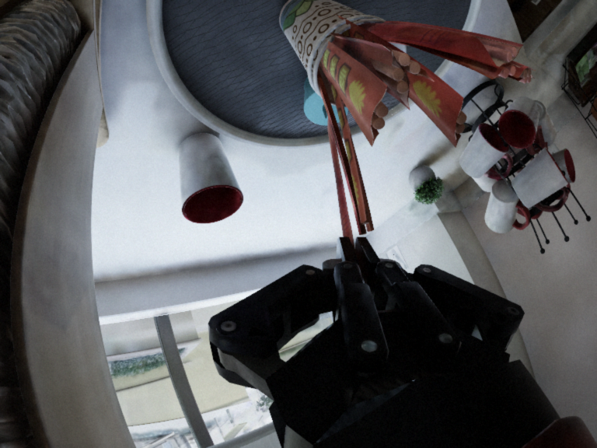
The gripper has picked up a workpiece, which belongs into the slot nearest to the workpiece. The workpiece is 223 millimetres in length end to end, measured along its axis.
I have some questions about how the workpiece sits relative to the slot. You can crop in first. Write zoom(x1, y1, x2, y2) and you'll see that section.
zoom(260, 70, 370, 180)
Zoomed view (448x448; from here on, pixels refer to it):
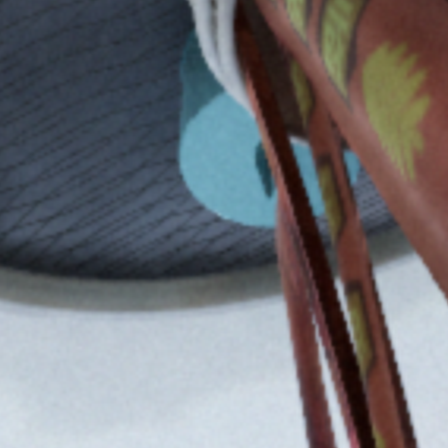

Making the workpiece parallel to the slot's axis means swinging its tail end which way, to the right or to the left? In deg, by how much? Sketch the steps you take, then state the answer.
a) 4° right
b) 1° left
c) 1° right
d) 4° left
Leading end at (276, 213)
50 mm back along its center line: (292, 293)
If it were straight, that would be at (281, 328)
The difference has a component of 12.1 px to the right
At about 3.74 px/mm, that's 12.1 / 3.74 = 3.2 mm
Its tail end leans asin(3.2 / 50) = 4° that way, so its leading end points to the left
Answer: d

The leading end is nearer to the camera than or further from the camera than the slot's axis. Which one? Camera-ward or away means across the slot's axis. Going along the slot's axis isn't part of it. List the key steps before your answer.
Leading end at (276, 213), slot at (269, 159)
Gap along the axis ≈ 7.2 mm
Pushed straight in, it lands at (276, 199)
Its miss has a component of 40.6 px further from the camera
Scale that way ≈ 2.61 px/mm
Offset = 40.6 / 2.61 = 15.6 mm
Answer: further

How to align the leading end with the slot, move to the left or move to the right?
left

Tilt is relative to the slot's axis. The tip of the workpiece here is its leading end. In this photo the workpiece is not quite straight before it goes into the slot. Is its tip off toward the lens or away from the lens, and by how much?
Away from the lens, 13°
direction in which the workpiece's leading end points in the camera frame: [0.01, -0.73, 0.68]
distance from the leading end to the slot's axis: 15.6 mm
